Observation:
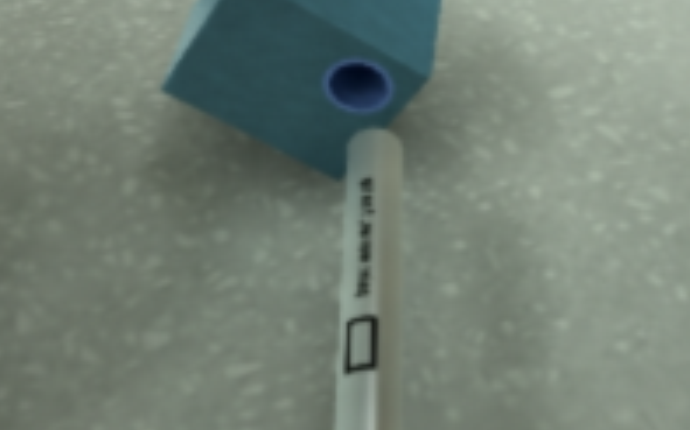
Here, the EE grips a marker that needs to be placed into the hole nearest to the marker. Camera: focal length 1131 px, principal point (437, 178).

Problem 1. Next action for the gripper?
Swing the marker's rear end 6° to the left, pivoting on its leading end. Shift the marker 5.6 mm to the left and 3.4 mm away from the viewer. Then guide it straight in.
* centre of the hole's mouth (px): (358, 86)
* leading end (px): (375, 144)
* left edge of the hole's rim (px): (329, 81)
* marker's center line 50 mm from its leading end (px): (370, 346)
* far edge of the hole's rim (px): (354, 108)
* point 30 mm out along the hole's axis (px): (338, 184)
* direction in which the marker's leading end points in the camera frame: [-0.03, -0.70, 0.71]
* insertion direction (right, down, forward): [0.08, -0.70, 0.71]
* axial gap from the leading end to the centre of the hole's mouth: 20.6 mm
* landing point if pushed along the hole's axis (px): (386, 79)
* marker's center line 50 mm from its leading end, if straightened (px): (340, 345)
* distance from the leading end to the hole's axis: 6.5 mm
